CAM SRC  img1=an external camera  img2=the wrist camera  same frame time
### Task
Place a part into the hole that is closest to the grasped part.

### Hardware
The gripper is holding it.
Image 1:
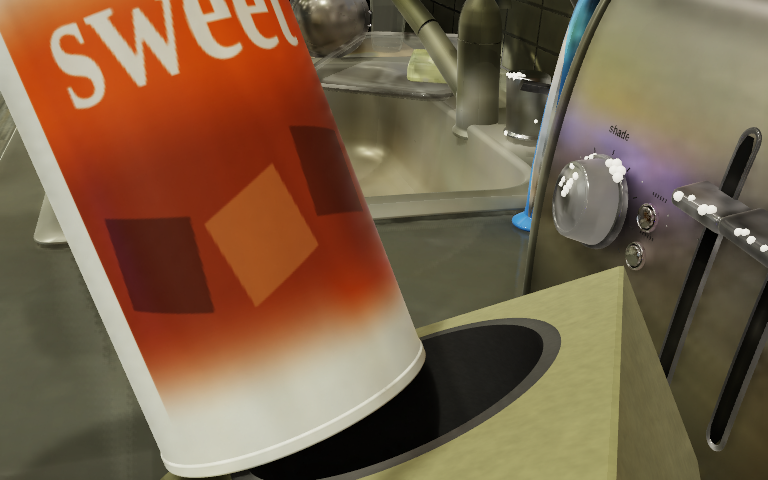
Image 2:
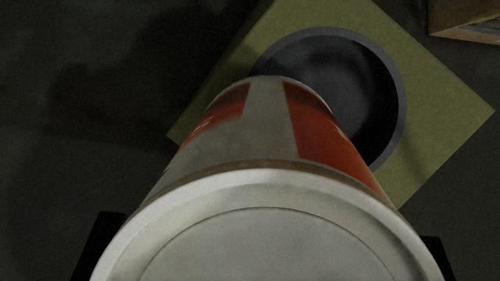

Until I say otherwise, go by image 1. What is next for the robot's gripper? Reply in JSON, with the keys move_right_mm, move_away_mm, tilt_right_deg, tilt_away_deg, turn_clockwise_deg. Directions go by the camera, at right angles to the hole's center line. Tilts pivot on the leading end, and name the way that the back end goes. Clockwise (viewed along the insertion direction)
{"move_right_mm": 23.7, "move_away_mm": -24.8, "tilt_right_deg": -1, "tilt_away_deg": 1, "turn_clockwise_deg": 0}
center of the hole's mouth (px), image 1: (393, 393)
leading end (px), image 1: (297, 401)
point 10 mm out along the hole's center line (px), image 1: (378, 356)
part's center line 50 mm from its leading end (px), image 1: (228, 233)
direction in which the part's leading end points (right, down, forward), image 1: [0.35, 0.93, 0.13]
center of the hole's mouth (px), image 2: (322, 110)
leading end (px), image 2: (267, 145)
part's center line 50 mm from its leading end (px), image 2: (267, 172)
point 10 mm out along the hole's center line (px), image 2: (324, 114)
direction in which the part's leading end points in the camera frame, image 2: [0.03, -0.22, 0.97]
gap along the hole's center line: 1.8 mm
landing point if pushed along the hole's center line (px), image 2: (267, 145)
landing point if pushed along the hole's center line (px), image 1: (299, 406)
